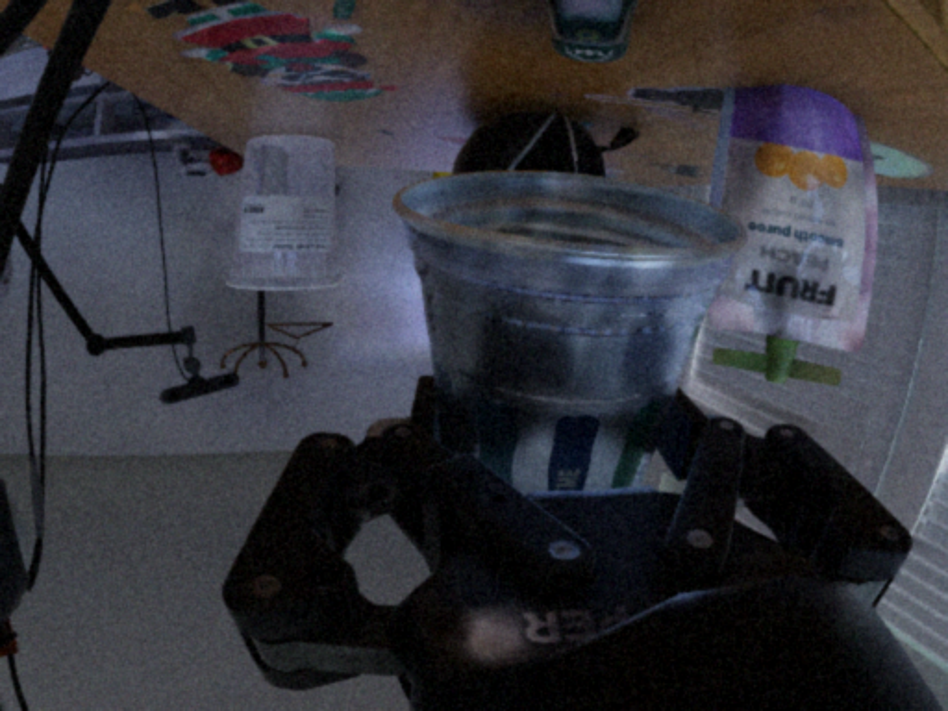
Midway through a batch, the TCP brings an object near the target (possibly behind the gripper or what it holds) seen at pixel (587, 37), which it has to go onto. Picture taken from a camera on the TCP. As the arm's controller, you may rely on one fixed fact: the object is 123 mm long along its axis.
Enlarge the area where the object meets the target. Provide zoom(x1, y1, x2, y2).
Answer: zoom(360, 0, 860, 500)
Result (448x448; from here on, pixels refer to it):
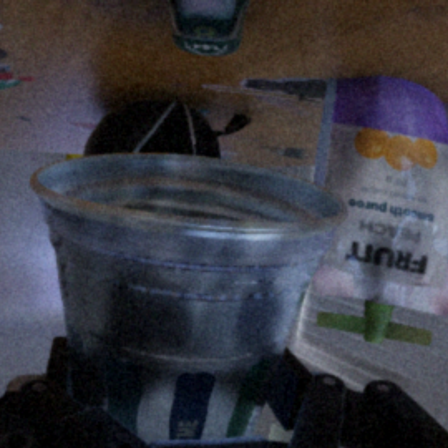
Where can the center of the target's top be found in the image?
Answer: (204, 33)
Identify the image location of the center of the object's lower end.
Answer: (190, 174)
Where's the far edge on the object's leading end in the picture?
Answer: (193, 154)
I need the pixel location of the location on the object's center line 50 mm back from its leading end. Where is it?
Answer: (176, 317)
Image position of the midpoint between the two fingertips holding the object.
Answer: (163, 350)
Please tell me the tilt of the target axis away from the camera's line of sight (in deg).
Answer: 65°
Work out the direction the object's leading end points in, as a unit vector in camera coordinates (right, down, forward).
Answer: [0.02, -0.86, -0.51]
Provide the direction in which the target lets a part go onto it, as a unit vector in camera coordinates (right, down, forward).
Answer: [0.07, -0.96, -0.26]
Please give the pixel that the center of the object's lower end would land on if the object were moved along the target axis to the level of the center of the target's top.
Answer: (199, 32)
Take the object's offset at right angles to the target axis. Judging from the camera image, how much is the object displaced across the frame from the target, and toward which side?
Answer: 1.7 mm toward the left
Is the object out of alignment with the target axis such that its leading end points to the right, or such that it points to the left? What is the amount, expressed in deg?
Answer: 0°
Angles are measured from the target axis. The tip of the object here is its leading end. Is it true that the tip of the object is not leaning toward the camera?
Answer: No
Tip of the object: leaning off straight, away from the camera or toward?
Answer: Toward
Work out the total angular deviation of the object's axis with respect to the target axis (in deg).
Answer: 16°
